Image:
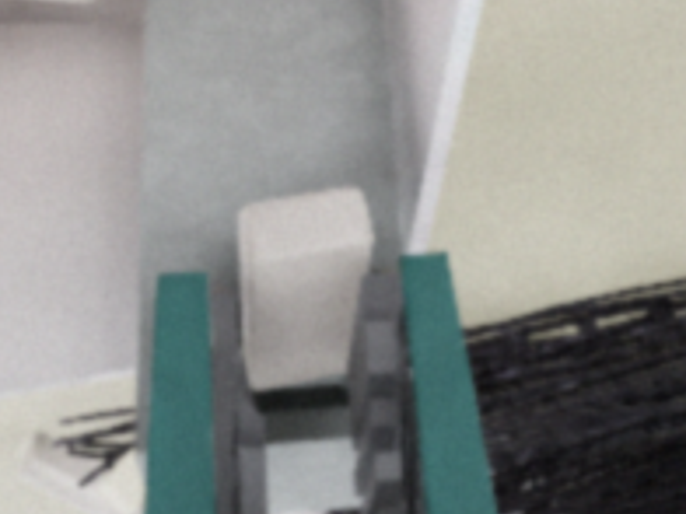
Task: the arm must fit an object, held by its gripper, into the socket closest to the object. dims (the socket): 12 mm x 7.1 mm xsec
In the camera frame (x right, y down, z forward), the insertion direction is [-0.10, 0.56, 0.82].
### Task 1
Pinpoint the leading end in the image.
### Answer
[297, 356]

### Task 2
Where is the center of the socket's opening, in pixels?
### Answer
[296, 374]

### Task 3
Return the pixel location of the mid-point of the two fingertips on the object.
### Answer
[302, 323]

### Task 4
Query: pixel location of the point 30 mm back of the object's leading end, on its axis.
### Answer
[306, 233]

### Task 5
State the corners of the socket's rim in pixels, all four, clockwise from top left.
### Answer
[236, 344], [354, 336], [358, 405], [237, 414]

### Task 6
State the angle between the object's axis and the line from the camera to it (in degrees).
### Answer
19.3°

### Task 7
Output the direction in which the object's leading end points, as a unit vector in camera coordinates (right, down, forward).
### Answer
[-0.11, 0.57, 0.82]

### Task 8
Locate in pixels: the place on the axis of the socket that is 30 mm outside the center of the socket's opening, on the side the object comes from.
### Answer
[298, 259]

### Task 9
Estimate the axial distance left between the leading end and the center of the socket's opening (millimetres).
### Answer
0.7 mm

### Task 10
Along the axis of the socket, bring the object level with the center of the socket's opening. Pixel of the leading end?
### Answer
[297, 359]

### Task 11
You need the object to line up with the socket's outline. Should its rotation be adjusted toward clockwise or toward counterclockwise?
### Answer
It should be adjusted toward clockwise.

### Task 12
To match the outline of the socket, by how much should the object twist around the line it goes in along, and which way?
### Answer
Clockwise, 8.6°.

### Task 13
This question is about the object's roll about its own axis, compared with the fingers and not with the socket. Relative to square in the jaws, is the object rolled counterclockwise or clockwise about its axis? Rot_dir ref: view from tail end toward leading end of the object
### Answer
counterclockwise

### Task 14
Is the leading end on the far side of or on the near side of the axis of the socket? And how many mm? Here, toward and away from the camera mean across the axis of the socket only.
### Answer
far side, 1.6 mm

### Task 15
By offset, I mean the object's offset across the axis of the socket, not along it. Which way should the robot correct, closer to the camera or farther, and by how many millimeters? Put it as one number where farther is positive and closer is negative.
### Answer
-1.6 mm
